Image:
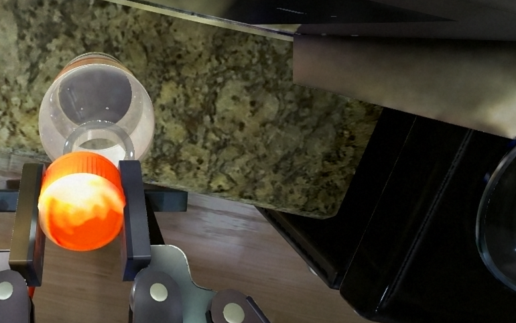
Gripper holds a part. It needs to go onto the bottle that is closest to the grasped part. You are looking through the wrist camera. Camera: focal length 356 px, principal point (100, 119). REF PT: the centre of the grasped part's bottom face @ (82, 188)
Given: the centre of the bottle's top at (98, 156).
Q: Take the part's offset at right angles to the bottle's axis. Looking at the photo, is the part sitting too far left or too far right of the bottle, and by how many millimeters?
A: Too far left, 6.6 mm

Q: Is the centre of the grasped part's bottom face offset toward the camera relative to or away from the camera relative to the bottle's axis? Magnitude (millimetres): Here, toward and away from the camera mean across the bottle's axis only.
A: 0.2 mm toward

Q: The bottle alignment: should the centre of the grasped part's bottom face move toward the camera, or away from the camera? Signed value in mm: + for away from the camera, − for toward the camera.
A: +0.2

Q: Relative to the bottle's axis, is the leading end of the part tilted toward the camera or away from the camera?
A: toward
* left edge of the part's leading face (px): (41, 189)
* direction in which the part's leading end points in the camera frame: [-0.05, -0.31, 0.95]
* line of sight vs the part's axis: 29°
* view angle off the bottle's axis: 20°
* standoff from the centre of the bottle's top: 34.6 mm
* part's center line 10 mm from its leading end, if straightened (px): (81, 202)
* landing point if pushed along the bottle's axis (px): (84, 155)
